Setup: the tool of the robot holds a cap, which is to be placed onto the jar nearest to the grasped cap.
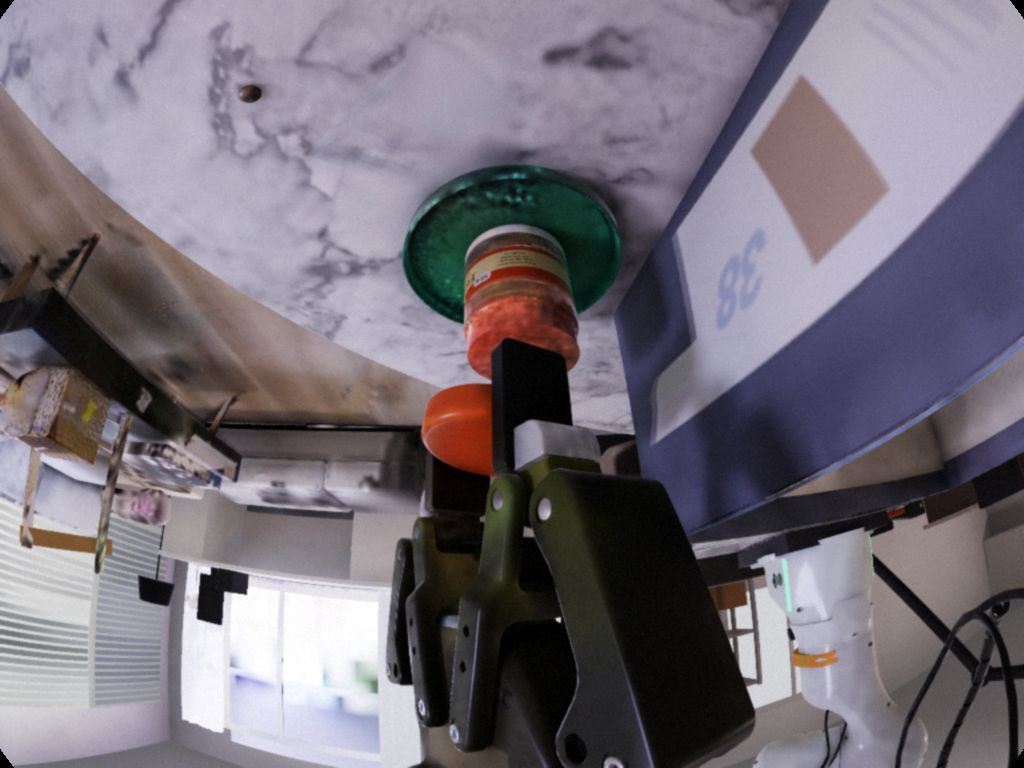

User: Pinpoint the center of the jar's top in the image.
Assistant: (524, 357)

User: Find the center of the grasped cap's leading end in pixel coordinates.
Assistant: (493, 421)

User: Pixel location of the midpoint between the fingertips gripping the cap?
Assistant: (489, 382)

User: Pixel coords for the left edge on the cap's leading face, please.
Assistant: (426, 416)

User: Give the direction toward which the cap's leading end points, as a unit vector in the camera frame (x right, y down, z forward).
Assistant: [0.10, -0.82, 0.56]

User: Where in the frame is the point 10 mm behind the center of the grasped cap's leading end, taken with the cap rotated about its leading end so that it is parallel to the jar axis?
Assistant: (494, 451)

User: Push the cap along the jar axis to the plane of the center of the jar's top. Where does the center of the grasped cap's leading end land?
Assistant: (492, 353)

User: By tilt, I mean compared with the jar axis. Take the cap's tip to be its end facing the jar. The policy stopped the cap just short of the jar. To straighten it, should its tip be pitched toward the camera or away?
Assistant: Its tip should be pitched toward the camera.

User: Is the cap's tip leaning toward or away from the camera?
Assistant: It's leaning away from the camera.

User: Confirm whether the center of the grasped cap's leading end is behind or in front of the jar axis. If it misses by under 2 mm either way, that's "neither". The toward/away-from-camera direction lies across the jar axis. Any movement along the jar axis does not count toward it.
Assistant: in front

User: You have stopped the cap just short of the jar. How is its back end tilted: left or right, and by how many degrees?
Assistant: Left, 7°

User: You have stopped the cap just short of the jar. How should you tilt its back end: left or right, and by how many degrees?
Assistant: Right, 7°

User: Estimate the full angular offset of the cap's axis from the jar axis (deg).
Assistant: 9°
